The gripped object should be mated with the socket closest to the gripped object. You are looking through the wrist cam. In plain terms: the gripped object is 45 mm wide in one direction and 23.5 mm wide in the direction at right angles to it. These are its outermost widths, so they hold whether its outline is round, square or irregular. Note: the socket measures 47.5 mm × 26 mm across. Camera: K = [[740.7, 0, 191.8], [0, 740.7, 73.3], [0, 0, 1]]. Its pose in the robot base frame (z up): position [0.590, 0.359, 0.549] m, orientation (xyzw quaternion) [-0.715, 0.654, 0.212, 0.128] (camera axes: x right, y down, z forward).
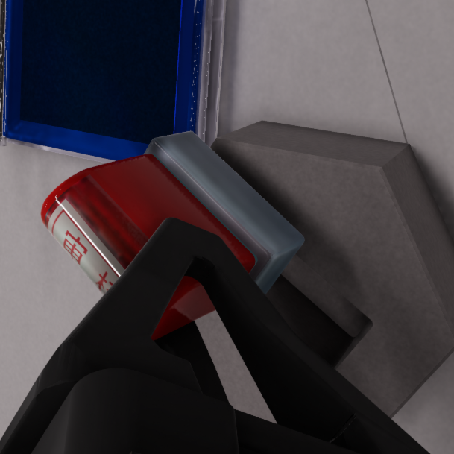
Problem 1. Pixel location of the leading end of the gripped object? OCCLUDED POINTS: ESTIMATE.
(225, 212)
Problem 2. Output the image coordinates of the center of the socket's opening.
(282, 295)
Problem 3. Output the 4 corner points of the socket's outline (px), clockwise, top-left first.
(243, 208), (375, 323), (321, 385), (199, 271)
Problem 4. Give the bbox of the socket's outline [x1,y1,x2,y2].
[199, 208, 375, 385]
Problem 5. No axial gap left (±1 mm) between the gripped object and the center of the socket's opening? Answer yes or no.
no
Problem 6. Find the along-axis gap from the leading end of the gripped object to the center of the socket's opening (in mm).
12.0 mm
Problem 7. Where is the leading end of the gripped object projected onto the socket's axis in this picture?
(266, 311)
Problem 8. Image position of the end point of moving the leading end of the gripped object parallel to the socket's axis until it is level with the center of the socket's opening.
(242, 201)
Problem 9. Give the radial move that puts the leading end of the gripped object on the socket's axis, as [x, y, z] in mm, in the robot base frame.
[-25.2, -14.2, 0.0]
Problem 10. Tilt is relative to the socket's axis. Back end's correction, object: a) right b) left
a
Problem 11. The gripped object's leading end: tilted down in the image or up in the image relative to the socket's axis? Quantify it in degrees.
down, 2 degrees
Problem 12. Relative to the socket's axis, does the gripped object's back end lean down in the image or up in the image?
up
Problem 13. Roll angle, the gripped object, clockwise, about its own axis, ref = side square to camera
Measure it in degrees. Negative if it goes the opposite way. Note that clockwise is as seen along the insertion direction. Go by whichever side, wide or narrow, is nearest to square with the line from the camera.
-30
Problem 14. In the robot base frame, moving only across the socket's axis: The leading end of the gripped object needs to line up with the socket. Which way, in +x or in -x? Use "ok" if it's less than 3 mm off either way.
-x
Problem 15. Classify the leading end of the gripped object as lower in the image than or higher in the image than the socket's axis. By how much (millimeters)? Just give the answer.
higher, 26.1 mm
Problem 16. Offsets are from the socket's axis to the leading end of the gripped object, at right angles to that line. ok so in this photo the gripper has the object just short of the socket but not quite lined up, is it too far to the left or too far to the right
too far to the left
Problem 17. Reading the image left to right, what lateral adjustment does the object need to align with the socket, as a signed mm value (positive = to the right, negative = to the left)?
+12.6 mm
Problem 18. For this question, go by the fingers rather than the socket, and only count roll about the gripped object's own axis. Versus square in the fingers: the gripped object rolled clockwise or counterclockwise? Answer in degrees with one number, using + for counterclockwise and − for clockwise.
0
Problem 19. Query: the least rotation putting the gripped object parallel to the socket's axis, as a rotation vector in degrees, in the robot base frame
[7, -2, 0]
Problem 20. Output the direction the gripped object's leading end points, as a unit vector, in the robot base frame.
[-0.03, -0.13, -0.99]
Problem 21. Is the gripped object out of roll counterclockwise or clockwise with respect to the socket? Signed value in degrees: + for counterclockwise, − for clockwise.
0
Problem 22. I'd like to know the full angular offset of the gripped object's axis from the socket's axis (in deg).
8 degrees
